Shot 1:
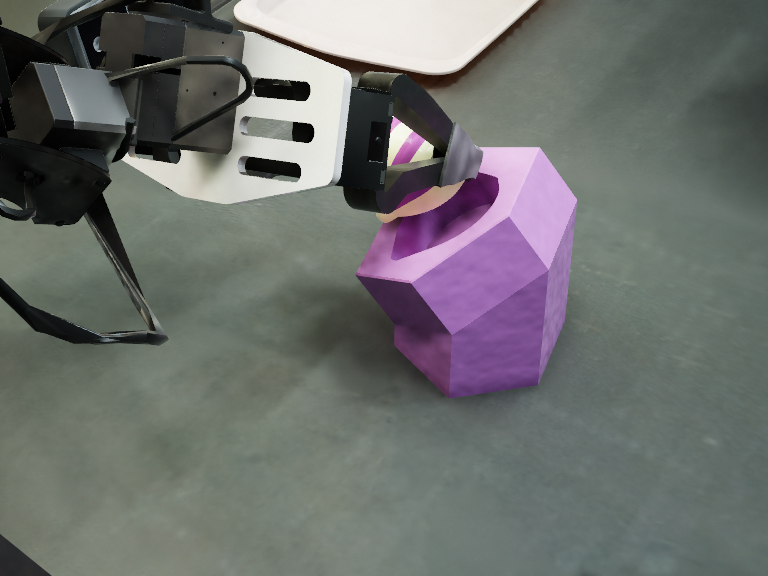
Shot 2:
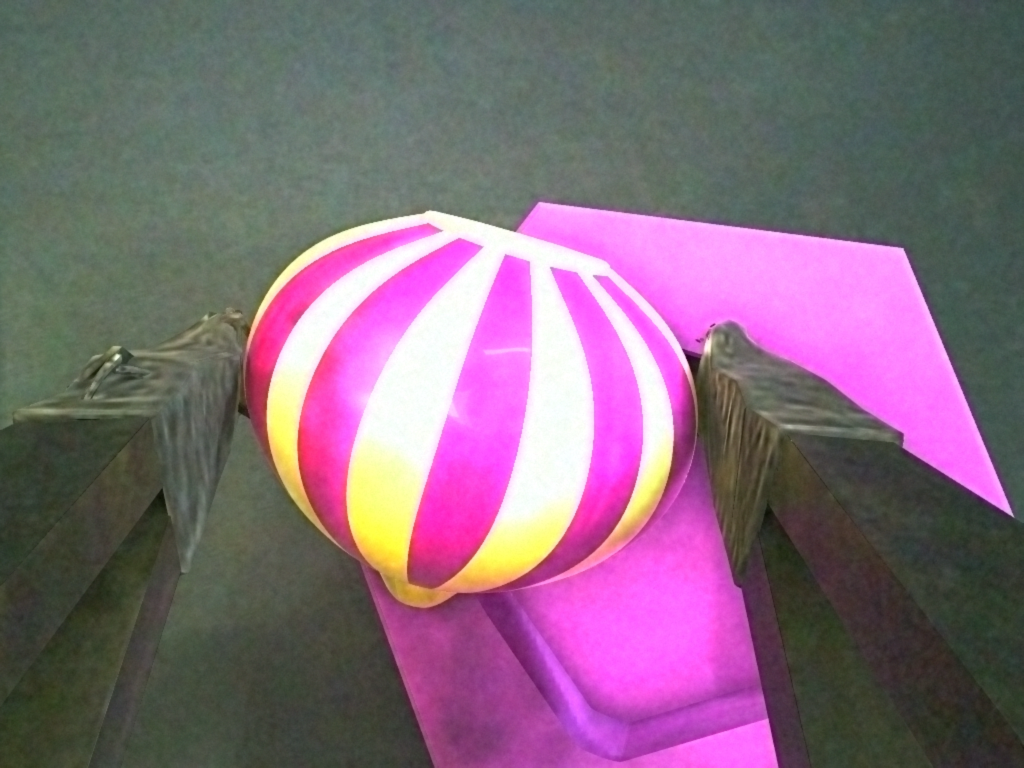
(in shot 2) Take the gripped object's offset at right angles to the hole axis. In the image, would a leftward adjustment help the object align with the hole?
No
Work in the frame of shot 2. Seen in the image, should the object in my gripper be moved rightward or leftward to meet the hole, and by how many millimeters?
Rightward, 24.4 mm
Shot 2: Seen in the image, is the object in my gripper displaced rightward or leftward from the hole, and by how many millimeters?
Leftward, 24.4 mm
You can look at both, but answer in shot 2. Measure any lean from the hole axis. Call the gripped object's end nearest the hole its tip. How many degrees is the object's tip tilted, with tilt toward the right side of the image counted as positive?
-12°
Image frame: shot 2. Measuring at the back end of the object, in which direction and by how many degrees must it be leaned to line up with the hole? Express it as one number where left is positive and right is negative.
+12°
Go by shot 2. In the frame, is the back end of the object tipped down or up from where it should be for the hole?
down
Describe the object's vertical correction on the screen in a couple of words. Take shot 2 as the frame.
Move it down
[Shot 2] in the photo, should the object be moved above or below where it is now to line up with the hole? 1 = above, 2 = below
2
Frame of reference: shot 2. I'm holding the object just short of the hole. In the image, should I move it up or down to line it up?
down
